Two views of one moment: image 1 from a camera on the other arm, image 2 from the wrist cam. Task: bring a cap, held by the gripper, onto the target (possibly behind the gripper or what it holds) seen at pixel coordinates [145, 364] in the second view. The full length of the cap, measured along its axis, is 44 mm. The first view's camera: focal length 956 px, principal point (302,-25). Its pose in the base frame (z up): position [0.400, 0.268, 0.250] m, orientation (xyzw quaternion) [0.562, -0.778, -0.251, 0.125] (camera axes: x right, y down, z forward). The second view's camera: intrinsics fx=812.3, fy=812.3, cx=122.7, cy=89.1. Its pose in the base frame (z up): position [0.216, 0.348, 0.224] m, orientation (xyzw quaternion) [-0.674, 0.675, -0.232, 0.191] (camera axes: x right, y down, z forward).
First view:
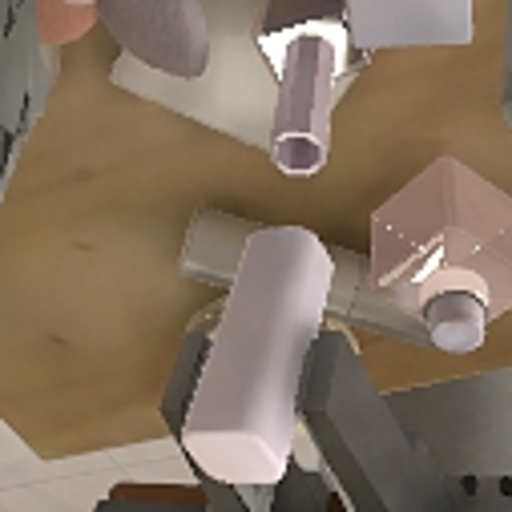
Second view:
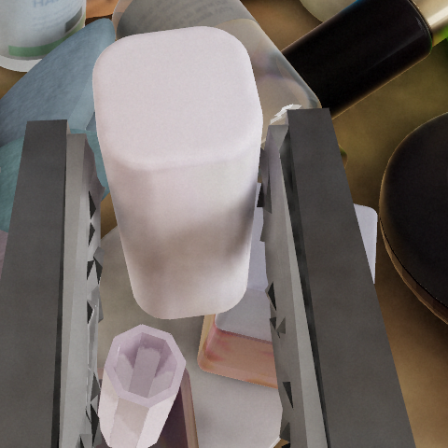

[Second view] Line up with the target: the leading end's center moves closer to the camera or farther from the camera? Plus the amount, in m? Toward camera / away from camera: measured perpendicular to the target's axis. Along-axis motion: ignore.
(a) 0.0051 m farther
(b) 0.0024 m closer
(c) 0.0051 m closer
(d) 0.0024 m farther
c

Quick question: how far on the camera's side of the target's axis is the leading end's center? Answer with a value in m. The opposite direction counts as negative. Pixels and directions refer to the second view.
-0.0051
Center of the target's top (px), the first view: (298,154)

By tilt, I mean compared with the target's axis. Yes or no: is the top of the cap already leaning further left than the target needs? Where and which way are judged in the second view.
yes
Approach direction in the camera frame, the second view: [-0.05, 0.57, 0.82]
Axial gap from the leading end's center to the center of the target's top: 0.0350 m
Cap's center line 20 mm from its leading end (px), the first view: (266,338)
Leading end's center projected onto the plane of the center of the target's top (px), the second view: (162,340)

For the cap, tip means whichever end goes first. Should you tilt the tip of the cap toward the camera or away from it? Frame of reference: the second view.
toward

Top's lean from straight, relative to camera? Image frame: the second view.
2.9° toward the camera.
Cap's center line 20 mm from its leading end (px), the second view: (182,198)

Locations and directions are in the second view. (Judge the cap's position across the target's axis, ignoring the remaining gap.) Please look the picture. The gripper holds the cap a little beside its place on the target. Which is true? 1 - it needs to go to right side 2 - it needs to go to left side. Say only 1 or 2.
2
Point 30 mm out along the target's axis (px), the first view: (285,251)
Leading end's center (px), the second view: (186,262)
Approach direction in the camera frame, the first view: [0.09, -0.53, 0.84]
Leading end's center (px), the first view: (290,253)
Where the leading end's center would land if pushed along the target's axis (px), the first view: (304,138)

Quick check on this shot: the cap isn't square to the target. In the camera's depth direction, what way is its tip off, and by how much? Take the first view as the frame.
Toward the camera, 3.8°

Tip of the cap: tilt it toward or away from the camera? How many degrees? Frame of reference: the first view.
Away, 3.8°
